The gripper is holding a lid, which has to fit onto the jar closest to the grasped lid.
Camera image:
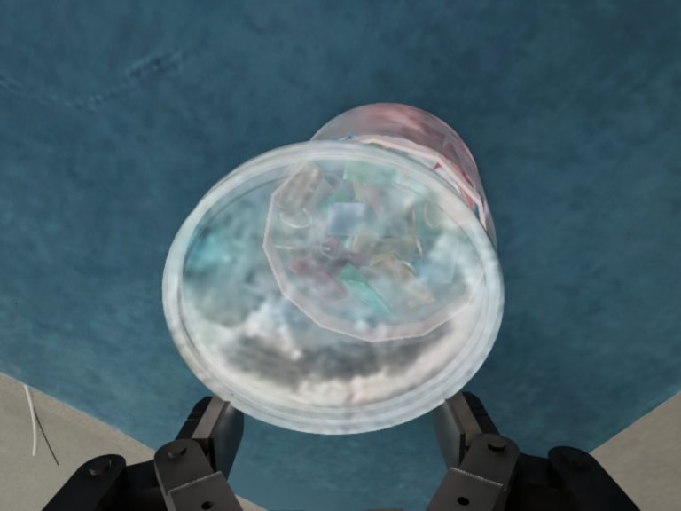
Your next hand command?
Tilt the lid's rear end 9° to the left and 2° further from the camera, pivoting on its leading end. Shift the lid 9 mm to the right and 5 mm further from the camera. Then slide it straight on.
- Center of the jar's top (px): (372, 252)
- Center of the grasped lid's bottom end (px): (333, 296)
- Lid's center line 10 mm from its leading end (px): (333, 315)
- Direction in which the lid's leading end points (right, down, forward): [0.01, -0.48, 0.88]
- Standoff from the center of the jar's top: 43 mm
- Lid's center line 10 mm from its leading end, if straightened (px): (328, 315)
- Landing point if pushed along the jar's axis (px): (352, 237)
